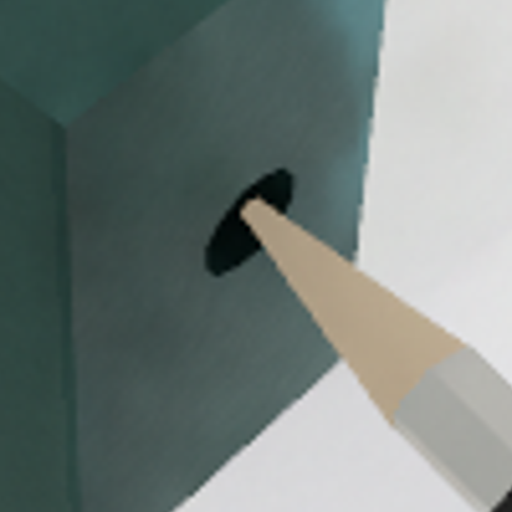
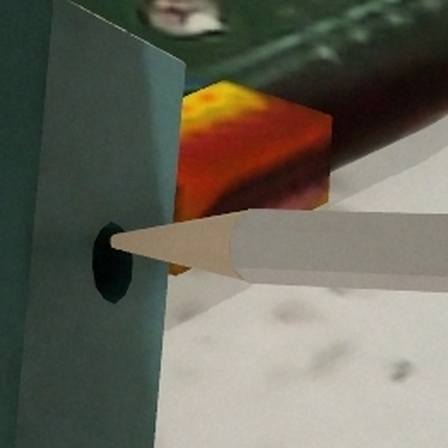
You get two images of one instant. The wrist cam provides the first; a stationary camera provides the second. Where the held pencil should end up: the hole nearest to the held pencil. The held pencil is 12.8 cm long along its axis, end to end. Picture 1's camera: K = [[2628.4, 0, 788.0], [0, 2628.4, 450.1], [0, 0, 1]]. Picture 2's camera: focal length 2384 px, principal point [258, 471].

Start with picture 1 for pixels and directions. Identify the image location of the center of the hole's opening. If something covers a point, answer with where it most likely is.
[250, 222]
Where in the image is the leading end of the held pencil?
[250, 206]
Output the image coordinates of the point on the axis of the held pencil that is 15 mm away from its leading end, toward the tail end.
[446, 401]
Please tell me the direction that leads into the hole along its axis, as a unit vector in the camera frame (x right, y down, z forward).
[-0.79, -0.59, 0.17]
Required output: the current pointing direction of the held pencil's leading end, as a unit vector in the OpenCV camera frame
[-0.71, -0.68, 0.17]
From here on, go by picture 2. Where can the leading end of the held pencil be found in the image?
[114, 241]
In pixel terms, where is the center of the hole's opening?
[112, 262]
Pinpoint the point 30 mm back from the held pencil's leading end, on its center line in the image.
[416, 252]
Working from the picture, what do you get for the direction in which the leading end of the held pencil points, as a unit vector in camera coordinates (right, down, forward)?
[-0.83, -0.08, 0.55]
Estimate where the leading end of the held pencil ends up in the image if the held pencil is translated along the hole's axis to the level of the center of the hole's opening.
[113, 241]
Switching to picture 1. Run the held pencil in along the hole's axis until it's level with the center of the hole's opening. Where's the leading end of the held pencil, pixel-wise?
[248, 205]
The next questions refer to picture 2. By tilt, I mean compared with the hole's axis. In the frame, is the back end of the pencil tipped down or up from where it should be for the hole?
down
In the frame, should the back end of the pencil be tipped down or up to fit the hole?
up
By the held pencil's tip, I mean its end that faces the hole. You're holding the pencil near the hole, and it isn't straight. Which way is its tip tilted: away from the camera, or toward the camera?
away
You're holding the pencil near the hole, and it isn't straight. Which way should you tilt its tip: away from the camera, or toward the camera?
toward
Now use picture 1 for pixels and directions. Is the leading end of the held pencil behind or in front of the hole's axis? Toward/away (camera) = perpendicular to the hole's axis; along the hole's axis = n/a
in front
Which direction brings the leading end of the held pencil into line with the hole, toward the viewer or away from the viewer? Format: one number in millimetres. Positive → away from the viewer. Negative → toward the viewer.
+1.7
